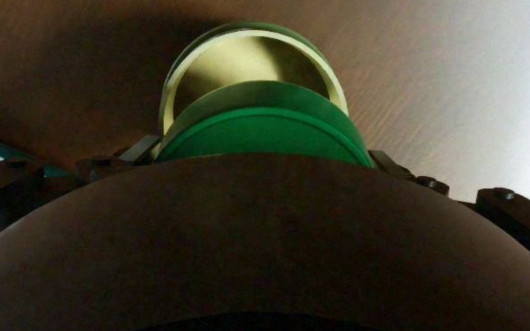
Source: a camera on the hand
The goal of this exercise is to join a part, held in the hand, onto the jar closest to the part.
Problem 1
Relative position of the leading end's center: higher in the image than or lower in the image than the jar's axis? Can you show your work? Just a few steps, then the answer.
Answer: Leading end at (263,185), jar at (255,127)
Gap along the axis ≈ 7.6 mm
Pushed straight on, it lands at (262,178)
Its miss has a component of 50.3 px toward the bottom of the picture
Scale that way ≈ 2.95 px/mm
Offset = 50.3 / 2.95 = 17.1 mm
Answer: lower
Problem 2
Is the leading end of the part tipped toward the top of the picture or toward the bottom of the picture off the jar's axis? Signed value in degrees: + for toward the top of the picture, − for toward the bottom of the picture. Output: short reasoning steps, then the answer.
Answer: Leading end at (263,185)
10 mm back along its center line: (263,200)
If it were straight, that would be at (265,195)
The difference has a component of 5.0 px toward the bottom of the picture
At about 3.18 px/mm, that's 5.0 / 3.18 = 1.6 mm
Its back end leans asin(1.6 / 10) = 9° that way, so its leading end points toward the top of the picture
Answer: 9
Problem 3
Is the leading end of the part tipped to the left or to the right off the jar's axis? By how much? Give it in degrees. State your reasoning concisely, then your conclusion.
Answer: Leading end at (263,185)
10 mm back along its center line: (263,200)
If it were straight, that would be at (265,195)
The difference has a component of 2.3 px to the left
At about 3.37 px/mm, that's 2.3 / 3.37 = 0.7 mm
Its back end leans asin(0.7 / 10) = 4° that way, so its leading end points to the right
Answer: 4 degrees right
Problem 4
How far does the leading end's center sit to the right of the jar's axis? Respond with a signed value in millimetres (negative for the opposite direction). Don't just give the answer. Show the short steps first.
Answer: Leading end at (263,185), jar at (255,127)
Gap along the axis ≈ 7.6 mm
Pushed straight on, it lands at (262,178)
Its miss has a component of 7.0 px to the right
Scale that way ≈ 3.05 px/mm
Offset = 7.0 / 3.05 = 2.3 mm
Answer: 2.3
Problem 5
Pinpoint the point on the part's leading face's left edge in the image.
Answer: (155,185)
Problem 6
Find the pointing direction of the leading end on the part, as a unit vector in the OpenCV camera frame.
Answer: [-0.03, -0.39, 0.92]
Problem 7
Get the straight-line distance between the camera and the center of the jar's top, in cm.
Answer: 15.4 cm
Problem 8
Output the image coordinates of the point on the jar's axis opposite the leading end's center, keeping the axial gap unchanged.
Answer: (255,132)
